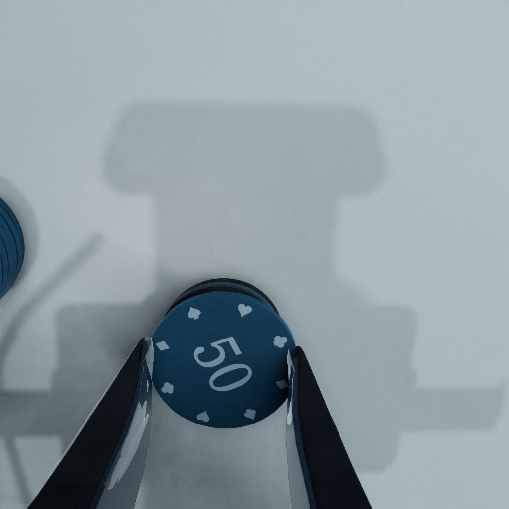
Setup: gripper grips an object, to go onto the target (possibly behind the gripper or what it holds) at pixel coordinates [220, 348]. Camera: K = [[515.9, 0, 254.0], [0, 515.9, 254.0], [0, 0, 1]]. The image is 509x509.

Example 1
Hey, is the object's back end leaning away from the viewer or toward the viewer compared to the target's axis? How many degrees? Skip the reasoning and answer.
away, 5 deg
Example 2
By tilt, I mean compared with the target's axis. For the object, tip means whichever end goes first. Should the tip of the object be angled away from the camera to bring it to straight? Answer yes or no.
yes
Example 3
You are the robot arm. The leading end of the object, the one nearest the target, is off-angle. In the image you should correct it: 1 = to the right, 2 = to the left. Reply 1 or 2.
2
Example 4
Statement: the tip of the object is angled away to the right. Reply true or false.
true
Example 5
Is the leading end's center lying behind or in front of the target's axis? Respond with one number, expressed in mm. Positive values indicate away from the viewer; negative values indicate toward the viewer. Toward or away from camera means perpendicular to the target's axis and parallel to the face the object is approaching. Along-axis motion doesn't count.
-5
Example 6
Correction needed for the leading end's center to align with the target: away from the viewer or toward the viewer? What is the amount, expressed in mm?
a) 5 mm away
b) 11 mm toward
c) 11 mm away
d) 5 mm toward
a
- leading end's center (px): (223, 359)
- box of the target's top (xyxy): [155, 287, 283, 405]
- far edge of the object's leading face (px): (225, 421)
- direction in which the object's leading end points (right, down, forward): [0.02, -0.31, 0.95]
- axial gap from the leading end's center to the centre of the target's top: 20 mm
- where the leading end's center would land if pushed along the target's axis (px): (223, 331)
